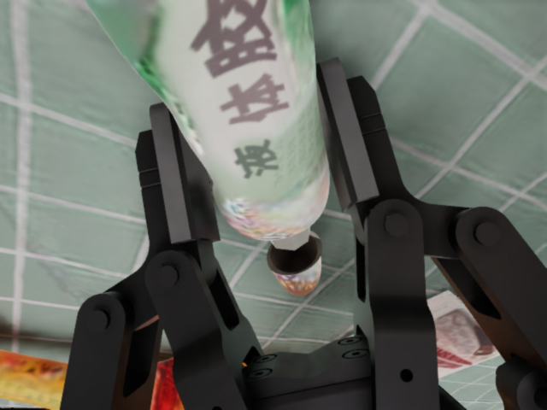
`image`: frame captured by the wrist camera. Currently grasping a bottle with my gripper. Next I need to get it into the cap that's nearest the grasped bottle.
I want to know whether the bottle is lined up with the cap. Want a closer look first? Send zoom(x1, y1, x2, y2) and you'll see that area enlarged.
zoom(110, 40, 400, 330)
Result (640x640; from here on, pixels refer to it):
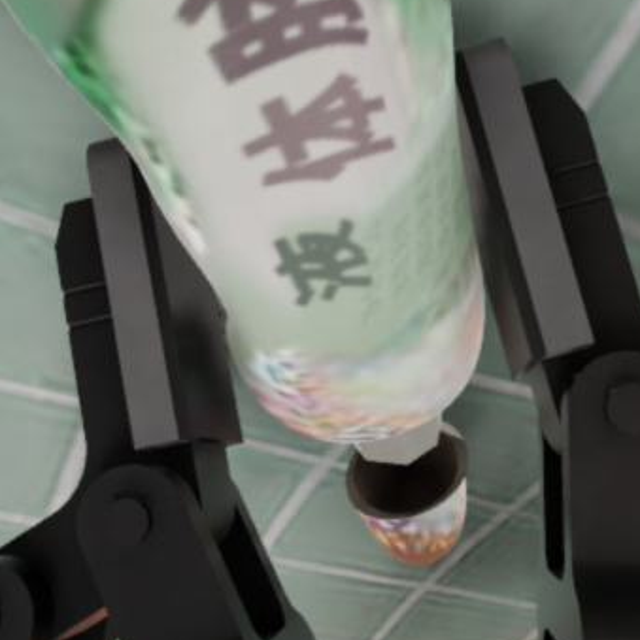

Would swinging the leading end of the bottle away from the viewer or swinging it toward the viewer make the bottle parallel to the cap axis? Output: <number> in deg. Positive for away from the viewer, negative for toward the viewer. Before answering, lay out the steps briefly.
If it were straight, the bottle would be seen about 41° from end-on
It's seen about 32° from end-on
Its tail end leans 41 - 32 = 9° toward the viewer, so its leading end points away from the viewer
Answer: -9

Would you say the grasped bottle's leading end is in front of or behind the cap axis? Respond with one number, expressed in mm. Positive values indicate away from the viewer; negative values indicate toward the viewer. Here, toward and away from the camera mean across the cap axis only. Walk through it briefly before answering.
Leading end at (397, 417), cap at (405, 467)
Gap along the axis ≈ 10.6 mm
Pushed straight in, it lands at (410, 453)
Its miss has a component of 10.5 px away from the viewer
Scale that way ≈ 4.45 px/mm
Offset = 10.5 / 4.45 = 2.4 mm
Answer: 2.4

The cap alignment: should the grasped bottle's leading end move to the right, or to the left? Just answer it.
Left

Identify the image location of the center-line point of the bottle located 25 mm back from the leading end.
(365, 332)

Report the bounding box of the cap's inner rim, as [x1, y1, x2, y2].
[354, 425, 457, 513]

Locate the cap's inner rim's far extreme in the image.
(390, 428)

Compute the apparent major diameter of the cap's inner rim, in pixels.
107 px

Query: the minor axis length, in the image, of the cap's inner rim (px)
86 px

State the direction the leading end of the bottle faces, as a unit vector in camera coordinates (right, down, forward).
[0.22, 0.55, 0.81]

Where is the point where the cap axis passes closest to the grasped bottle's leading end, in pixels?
(390, 431)
